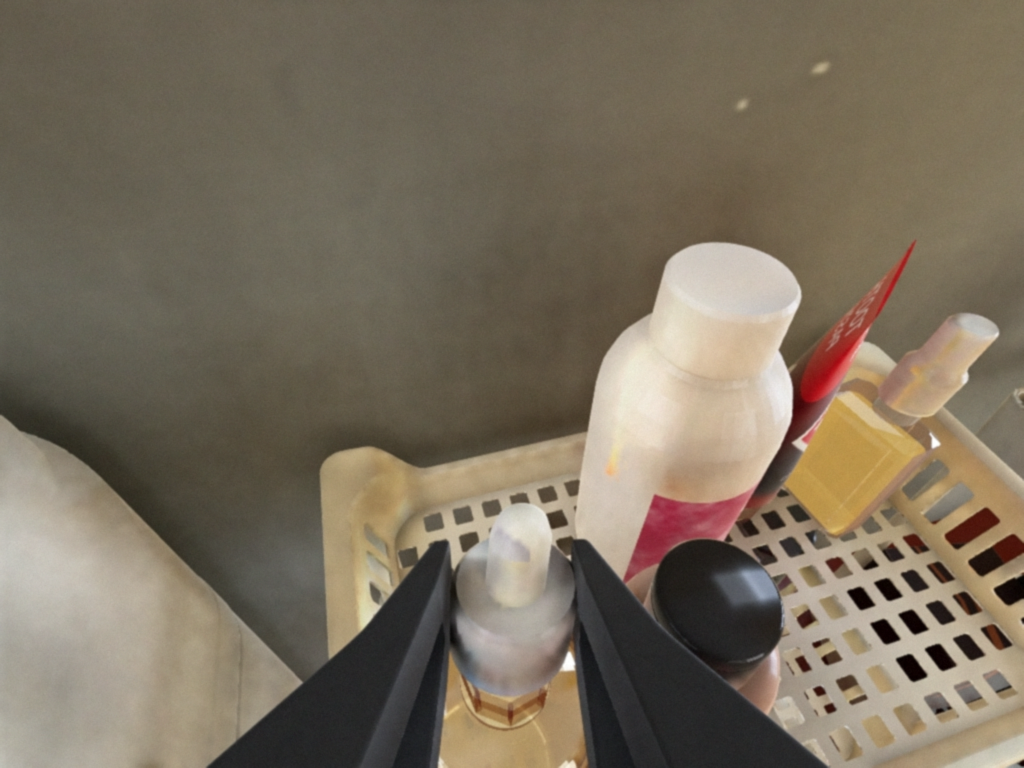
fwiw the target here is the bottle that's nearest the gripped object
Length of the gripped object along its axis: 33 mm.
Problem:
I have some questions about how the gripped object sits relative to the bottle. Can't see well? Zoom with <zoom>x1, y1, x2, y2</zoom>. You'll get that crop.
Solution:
<zoom>330, 410, 670, 750</zoom>
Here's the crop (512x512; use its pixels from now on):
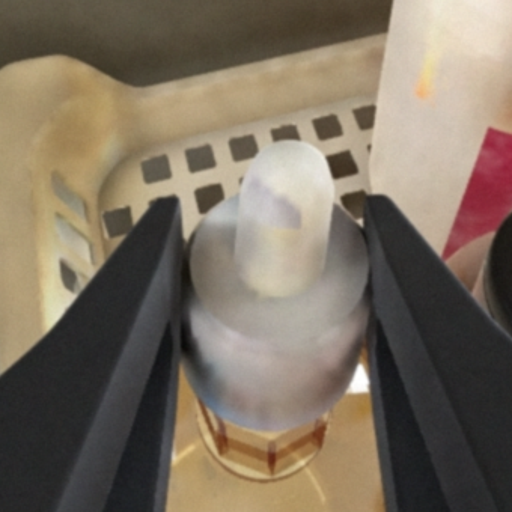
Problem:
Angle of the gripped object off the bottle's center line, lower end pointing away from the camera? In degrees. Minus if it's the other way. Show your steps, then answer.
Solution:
Lower end at (270,335)
30 mm back along its center line: (270,188)
If it were straight, that would be at (271,237)
The difference has a component of 51.3 px away from the camera
At about 8.59 px/mm, that's 51.3 / 8.59 = 6.0 mm
Its back end leans asin(6.0 / 30) = 12° that way, so its lower end points towards the camera
Answer: -12
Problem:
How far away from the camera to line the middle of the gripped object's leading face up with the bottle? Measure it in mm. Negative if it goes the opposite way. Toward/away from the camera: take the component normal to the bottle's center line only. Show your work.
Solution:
Lower end at (270,335), bottle at (266,368)
Gap along the axis ≈ 3.2 mm
Pushed straight on, it lands at (270,343)
Its miss has a component of 24.3 px away from the camera
Scale that way ≈ 7.86 px/mm
Offset = 24.3 / 7.86 = 3.1 mm
Answer: -3.1
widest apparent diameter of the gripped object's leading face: 183 px
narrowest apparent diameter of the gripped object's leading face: 175 px
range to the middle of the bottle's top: 12.1 cm
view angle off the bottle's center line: 17°
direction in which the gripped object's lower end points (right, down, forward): [0.00, 0.82, 0.57]
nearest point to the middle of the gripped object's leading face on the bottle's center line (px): (266,360)
